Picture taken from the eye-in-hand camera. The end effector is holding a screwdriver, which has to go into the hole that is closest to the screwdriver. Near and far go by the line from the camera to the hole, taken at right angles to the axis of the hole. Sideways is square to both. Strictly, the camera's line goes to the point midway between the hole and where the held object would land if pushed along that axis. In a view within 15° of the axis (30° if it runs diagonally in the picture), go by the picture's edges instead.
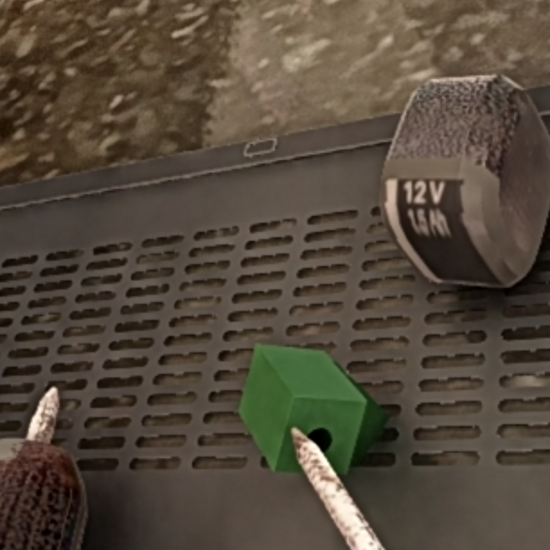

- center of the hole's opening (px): (318, 441)
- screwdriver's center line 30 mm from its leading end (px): (347, 519)
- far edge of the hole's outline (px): (325, 451)
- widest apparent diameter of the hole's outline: 30 px
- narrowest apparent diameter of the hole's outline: 24 px
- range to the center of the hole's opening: 21.6 cm
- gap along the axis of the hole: 4.2 mm
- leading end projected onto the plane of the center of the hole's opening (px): (287, 420)
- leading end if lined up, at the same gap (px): (325, 451)
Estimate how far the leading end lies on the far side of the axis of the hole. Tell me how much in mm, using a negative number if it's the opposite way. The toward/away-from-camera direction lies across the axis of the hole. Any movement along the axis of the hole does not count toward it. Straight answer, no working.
-9.3
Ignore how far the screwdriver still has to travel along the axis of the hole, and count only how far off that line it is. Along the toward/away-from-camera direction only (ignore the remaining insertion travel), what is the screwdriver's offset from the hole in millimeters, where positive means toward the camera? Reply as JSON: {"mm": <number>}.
{"mm": 9.3}
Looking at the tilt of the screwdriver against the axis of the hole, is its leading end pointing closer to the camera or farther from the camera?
closer
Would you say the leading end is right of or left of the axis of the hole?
left
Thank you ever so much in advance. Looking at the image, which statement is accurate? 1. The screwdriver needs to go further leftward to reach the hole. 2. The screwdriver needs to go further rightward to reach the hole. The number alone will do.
2
